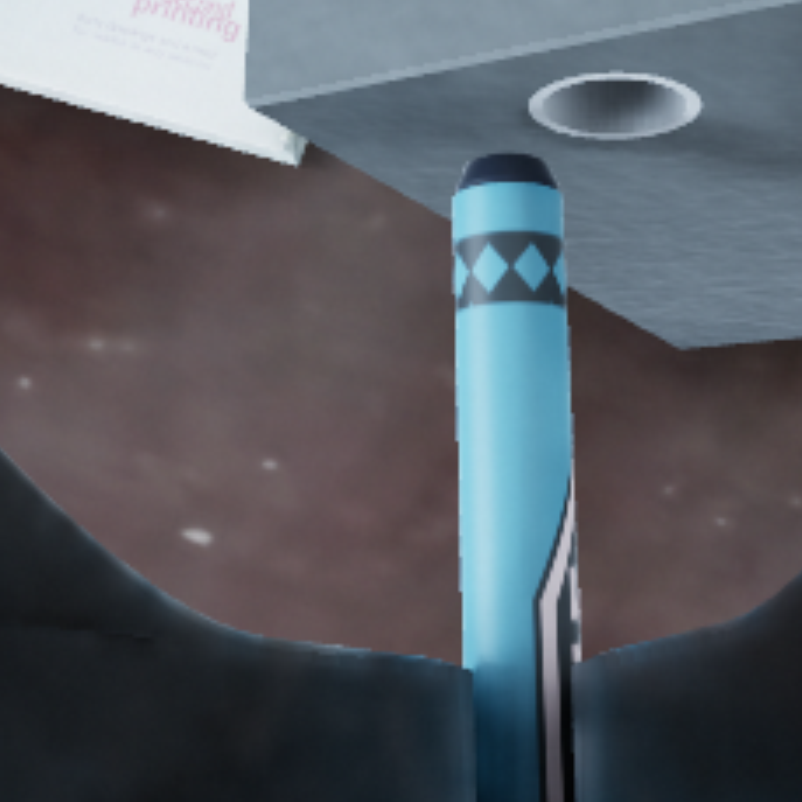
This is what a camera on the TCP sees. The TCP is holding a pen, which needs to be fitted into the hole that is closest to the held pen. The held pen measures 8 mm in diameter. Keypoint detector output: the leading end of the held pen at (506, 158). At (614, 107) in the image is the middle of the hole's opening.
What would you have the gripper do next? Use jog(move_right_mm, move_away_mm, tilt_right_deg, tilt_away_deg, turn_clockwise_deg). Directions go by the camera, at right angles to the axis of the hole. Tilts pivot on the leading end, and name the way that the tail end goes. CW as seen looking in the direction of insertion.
jog(8.0, -0.3, -2, -2, 0)
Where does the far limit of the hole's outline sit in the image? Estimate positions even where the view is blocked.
(612, 134)
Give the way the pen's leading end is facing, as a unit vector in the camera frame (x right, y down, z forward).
[-0.04, -0.98, 0.21]
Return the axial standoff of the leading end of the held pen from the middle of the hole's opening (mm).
3.9
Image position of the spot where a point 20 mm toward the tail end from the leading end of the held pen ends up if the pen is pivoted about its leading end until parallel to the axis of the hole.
(503, 429)
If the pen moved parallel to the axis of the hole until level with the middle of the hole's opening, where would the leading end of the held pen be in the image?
(506, 108)
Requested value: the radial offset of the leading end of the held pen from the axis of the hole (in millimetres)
8.0
